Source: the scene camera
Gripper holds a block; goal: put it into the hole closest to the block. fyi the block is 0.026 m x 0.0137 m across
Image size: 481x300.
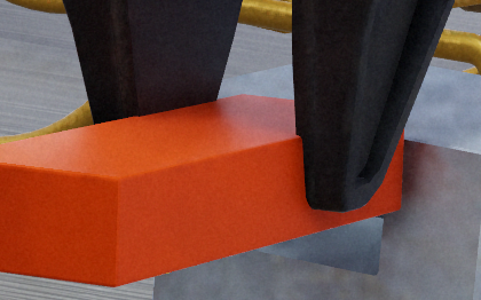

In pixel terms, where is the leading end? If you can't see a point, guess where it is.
[321, 151]

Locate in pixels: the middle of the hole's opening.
[297, 206]

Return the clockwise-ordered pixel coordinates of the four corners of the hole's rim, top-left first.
[217, 137], [388, 170], [377, 276], [208, 240]

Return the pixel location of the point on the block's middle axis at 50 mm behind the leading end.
[136, 195]

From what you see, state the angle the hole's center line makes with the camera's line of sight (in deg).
30 degrees

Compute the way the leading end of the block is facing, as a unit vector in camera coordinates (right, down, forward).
[0.45, -0.11, 0.88]

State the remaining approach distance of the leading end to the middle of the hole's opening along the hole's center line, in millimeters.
1.2 mm

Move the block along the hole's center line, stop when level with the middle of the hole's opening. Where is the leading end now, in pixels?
[325, 150]

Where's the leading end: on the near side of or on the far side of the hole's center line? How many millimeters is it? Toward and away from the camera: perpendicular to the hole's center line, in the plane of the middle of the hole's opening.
Near side, 6.7 mm

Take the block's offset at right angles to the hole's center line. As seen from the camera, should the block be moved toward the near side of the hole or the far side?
far

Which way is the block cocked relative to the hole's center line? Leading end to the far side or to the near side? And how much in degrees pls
Far side, 1 degree

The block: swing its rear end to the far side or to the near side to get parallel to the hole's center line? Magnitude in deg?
Far side, 1 degree

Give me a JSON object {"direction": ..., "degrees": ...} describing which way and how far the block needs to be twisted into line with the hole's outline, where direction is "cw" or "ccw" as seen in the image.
{"direction": "cw", "degrees": 4}

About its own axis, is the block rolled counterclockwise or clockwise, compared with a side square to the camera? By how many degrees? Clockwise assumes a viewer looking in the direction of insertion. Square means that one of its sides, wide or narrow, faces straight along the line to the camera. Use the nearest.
Clockwise, 18 degrees

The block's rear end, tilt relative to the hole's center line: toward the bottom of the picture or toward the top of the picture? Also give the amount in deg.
Up, 1 degree
